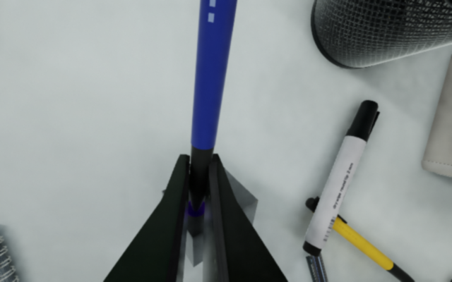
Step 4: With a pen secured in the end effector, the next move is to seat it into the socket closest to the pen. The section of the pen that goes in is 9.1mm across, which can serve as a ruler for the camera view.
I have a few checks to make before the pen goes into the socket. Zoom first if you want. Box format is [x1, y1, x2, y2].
[160, 160, 260, 260]
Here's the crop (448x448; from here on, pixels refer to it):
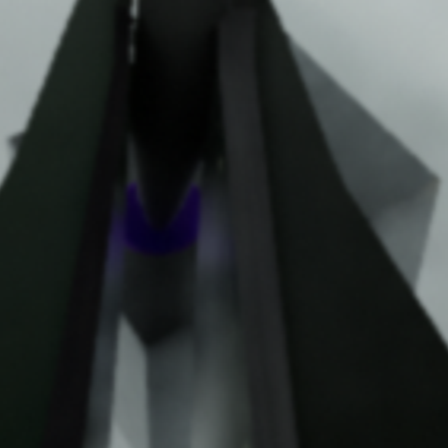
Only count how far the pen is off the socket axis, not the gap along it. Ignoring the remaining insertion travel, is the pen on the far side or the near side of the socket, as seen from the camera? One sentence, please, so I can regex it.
It is on the near side.
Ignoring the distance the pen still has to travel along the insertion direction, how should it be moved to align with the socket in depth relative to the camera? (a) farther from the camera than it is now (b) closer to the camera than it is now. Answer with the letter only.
a
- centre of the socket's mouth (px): x=160, y=213
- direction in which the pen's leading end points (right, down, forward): [-0.15, 0.82, 0.55]
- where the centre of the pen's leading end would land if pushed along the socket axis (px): x=159, y=224
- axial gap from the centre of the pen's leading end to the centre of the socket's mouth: 1 mm
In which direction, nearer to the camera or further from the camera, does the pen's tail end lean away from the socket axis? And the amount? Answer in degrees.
further, 0.2 deg
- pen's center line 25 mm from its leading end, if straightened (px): x=157, y=63
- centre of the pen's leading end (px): x=159, y=221
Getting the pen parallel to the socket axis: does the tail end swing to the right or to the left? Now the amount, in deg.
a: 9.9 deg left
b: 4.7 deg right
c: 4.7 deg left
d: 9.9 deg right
c
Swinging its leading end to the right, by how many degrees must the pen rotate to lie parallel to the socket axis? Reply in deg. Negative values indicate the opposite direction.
+4.7
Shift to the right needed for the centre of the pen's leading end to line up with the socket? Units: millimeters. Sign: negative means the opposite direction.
0
